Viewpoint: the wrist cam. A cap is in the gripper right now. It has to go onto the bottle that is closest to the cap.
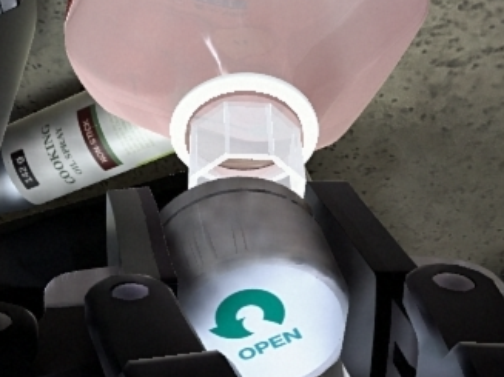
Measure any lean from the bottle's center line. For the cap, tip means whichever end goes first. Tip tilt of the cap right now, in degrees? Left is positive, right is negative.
+9°

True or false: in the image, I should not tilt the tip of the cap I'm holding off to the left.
True

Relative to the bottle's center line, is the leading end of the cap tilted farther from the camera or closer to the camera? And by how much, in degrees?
farther, 9°

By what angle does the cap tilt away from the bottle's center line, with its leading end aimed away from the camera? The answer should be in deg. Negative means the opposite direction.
9

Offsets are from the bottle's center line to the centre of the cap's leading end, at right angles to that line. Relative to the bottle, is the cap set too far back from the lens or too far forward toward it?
Too far forward toward the lens, 15.2 mm.

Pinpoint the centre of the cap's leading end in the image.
(231, 250)

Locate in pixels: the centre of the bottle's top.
(245, 196)

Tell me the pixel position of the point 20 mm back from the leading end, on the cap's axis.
(254, 327)

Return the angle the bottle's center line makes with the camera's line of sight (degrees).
44°

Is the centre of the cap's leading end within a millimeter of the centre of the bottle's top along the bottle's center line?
no

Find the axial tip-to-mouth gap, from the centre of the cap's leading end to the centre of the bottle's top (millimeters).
29.7 mm

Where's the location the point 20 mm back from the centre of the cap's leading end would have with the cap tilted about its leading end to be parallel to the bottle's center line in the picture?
(235, 341)

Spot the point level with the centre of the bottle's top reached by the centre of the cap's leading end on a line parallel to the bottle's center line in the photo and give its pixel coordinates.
(227, 142)
